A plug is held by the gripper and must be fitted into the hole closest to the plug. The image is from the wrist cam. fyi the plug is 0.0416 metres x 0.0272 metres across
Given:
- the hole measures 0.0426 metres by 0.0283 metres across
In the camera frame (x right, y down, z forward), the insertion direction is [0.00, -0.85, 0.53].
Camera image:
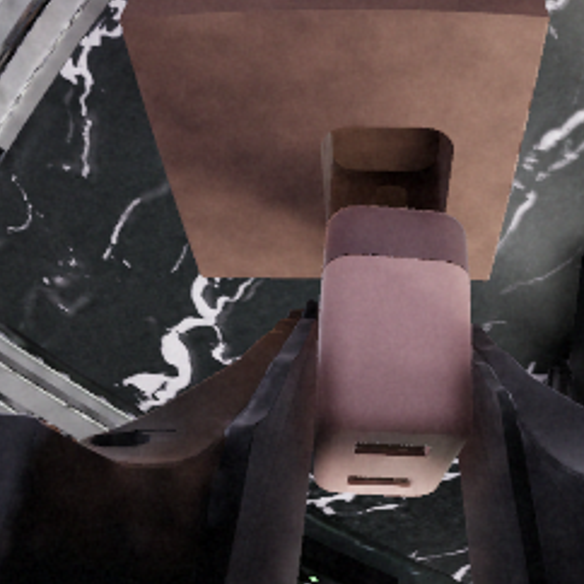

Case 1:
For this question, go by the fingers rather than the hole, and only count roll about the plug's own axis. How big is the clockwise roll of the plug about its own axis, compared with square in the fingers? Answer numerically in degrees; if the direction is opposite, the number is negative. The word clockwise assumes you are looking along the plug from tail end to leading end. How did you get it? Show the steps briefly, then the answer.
Across its leading end, its midline runs from (374, 204) to (402, 207)
Square in the fingers, that would run from (374, 205) to (402, 205)
So it's rolled about 8° clockwise
Final answer: 8
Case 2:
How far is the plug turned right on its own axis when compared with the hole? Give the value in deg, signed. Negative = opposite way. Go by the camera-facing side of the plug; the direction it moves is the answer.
6
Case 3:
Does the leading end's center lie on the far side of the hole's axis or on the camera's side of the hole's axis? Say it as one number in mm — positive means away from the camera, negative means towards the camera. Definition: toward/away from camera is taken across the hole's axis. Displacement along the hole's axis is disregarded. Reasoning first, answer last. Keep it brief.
Leading end at (388, 205), hole at (386, 194)
Gap along the axis ≈ 3.2 mm
Pushed straight in, it lands at (388, 195)
Its miss has a component of 0.7 px away from the camera
Scale that way ≈ 2.85 px/mm
Offset = 0.7 / 2.85 = 0.2 mm
Final answer: 0.2
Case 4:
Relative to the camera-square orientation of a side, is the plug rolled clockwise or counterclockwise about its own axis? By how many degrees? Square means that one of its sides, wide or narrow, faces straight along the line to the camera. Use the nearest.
Clockwise, 7°
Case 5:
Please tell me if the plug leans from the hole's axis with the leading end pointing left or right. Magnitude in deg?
0°
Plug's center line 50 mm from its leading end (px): (386, 412)
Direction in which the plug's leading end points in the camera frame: [0.01, -0.84, 0.54]
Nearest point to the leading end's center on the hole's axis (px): (386, 205)
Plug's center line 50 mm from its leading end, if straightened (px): (388, 412)
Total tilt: 1°
